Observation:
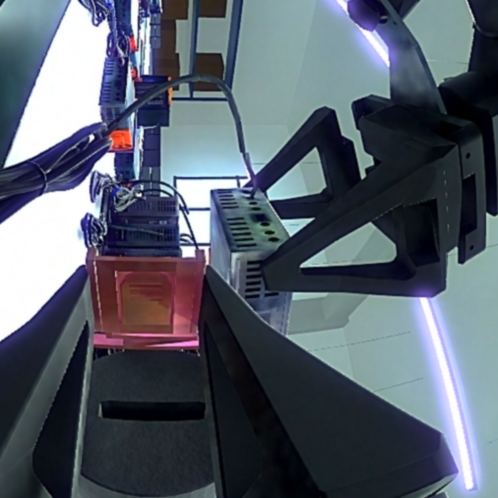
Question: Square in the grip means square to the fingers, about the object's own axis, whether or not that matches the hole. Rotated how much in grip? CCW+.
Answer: -1.5°

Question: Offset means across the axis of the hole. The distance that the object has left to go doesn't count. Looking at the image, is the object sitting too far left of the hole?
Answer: Yes

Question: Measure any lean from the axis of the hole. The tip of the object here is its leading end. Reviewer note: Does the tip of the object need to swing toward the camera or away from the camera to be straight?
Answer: The tip needs to swing 11.0° toward the camera.

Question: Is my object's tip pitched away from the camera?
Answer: Yes.

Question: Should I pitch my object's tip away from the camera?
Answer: No.
